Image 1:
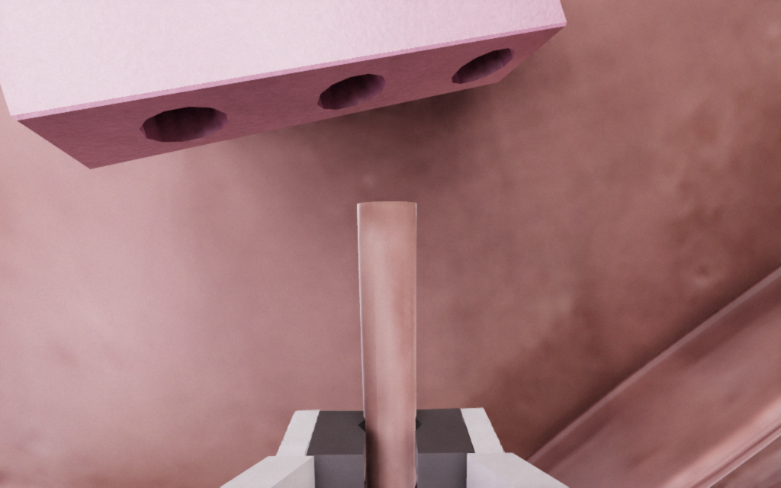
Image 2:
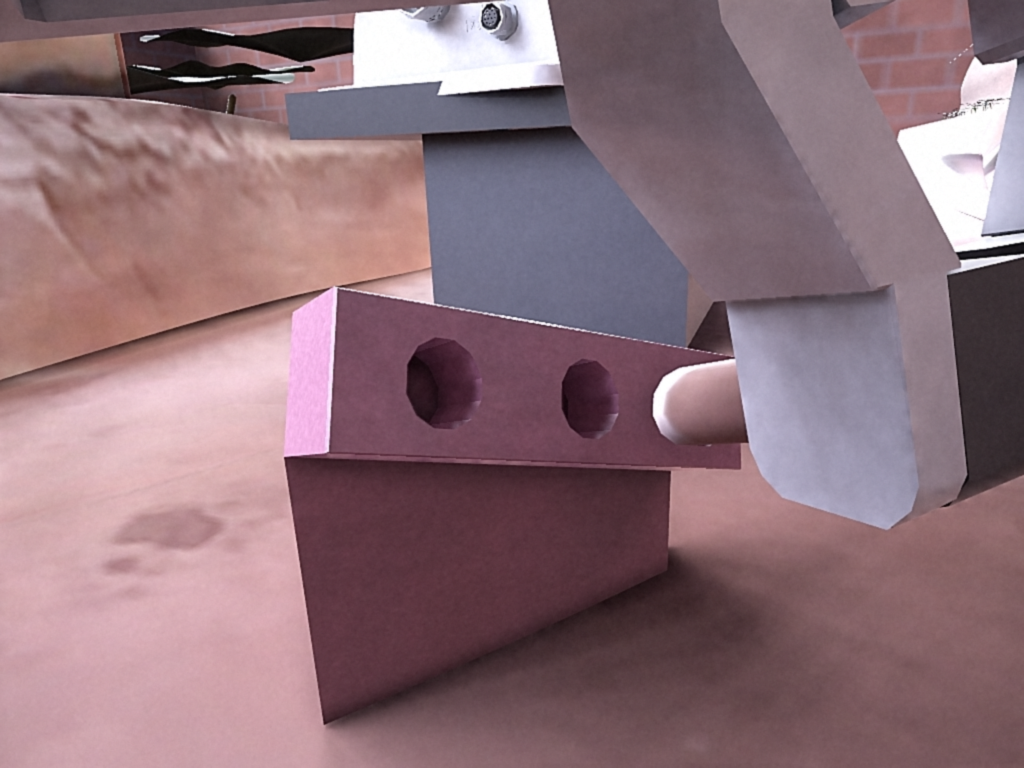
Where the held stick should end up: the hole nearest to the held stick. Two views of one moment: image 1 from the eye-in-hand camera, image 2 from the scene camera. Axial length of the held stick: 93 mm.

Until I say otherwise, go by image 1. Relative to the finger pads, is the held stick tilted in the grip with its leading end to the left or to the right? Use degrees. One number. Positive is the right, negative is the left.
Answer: 0
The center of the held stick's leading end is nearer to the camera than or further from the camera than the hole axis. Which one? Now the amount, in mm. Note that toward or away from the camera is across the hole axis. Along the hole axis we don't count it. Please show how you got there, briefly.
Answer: Image 1: leading end at x=386, y=203, hole at x=351, y=93
Image 2: leading end at x=686, y=406, hole at x=590, y=398
Let g be the gap along the axis, d the offset away from image 1's camera, and s the offset to the right in image 1
s ≈ -0.1 mm
In image 1 it looks 21.5 mm out along the axis: 0.94 g + 0.34 d = 21.5
In image 2 it looks 3.3 mm across the axis (down is positive): 0.99 d - 0.15 s = 3.3
Solving: g = 21.7 mm, d = 3.3 mm
So: 3.3 mm further
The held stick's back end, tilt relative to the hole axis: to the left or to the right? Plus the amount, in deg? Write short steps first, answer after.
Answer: Leading end at x=386, y=203
50 mm back along its center line: x=389, y=453
If it were straight, that would be at x=464, y=442
The difference has a component of 74.6 px to the left
At about 5.0 px/mm, that's 74.6 / 5.0 = 14.9 mm
Its back end leans asin(14.9 / 50) = 17° that way, so its leading end points to the right
So: 17° left
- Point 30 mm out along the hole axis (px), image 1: x=400, y=243
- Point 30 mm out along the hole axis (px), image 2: x=724, y=379
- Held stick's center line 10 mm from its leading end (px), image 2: x=724, y=406
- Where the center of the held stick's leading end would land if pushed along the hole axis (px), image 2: x=594, y=416
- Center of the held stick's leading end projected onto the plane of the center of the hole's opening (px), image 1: x=352, y=99
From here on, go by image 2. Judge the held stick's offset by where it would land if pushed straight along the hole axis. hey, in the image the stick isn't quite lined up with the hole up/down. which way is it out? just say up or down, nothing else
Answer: down
